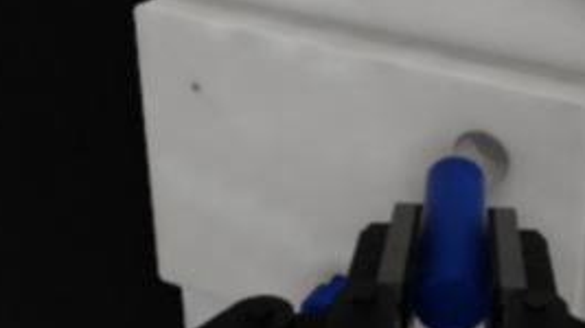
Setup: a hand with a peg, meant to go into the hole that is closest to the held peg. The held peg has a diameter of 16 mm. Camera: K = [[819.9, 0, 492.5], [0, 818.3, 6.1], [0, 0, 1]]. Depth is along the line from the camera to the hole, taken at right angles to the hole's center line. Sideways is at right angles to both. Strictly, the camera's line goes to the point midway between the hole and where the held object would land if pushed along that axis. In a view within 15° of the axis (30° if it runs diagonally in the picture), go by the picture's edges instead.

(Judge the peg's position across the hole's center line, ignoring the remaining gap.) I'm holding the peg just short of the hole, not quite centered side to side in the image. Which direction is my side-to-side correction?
Rightward.
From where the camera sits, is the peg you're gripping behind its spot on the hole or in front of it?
Behind
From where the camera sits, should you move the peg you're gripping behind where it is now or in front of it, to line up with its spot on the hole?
In front
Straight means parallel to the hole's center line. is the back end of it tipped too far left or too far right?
right
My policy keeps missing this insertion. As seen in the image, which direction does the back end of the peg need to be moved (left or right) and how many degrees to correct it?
Left, 20 degrees
